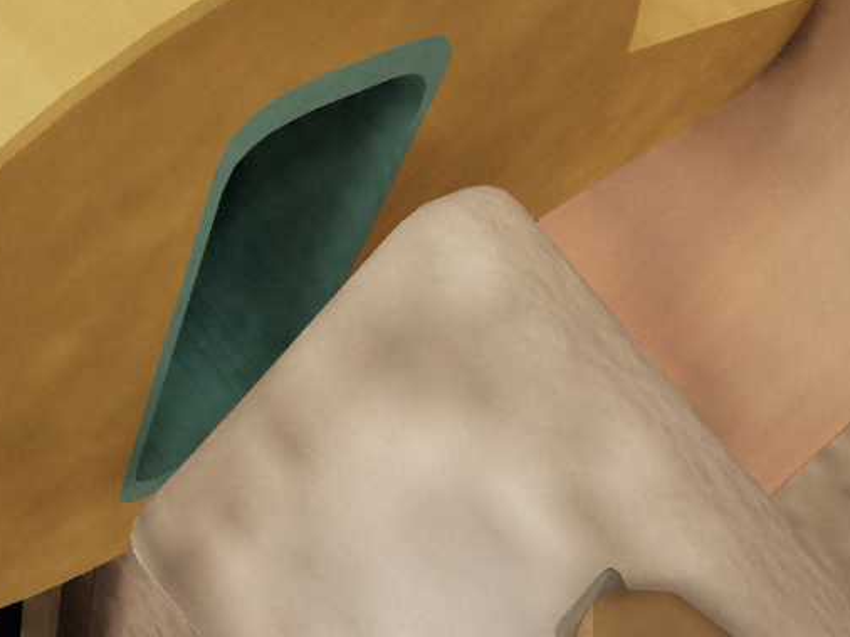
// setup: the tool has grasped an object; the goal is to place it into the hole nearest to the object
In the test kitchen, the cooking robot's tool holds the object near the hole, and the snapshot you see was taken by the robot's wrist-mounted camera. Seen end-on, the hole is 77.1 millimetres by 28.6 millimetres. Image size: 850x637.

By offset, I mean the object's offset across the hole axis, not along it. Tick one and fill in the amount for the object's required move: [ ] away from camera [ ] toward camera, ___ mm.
Toward camera, 2.1 mm

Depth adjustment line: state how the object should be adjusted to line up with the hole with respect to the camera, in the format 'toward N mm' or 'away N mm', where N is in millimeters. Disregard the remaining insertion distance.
toward 2.1 mm

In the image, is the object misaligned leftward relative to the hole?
Yes

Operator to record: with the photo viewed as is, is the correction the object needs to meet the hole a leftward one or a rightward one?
Rightward

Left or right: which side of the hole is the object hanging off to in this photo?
left

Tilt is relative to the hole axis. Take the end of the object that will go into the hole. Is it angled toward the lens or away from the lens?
Toward the lens

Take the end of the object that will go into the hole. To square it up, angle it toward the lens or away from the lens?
Away from the lens
